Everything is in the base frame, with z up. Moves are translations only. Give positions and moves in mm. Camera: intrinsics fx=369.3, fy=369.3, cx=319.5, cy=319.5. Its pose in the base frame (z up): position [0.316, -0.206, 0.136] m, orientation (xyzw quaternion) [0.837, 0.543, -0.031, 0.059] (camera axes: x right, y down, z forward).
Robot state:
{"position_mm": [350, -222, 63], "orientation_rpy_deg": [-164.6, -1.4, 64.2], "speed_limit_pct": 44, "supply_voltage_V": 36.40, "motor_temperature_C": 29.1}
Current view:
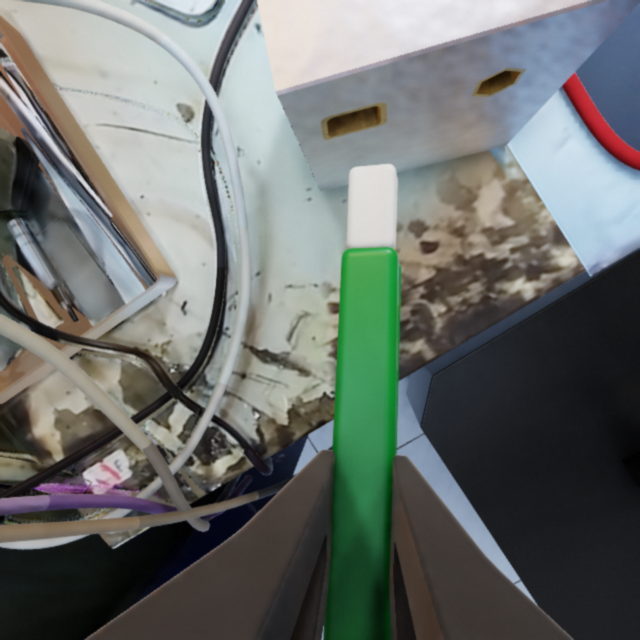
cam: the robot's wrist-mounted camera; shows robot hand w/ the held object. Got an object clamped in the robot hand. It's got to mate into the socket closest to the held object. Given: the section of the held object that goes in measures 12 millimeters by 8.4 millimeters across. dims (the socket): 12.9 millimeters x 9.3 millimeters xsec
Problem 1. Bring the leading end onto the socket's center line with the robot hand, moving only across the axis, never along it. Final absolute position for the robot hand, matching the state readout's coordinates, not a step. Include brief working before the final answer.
Now at [350, -222, 63]
Move by [0, -1, -9]
x: 350 + 0 = 350
y: -222 - 1 = -223
z: 63 - 9 = 54
Answer: [350, -223, 54]
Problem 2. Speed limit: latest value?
44%
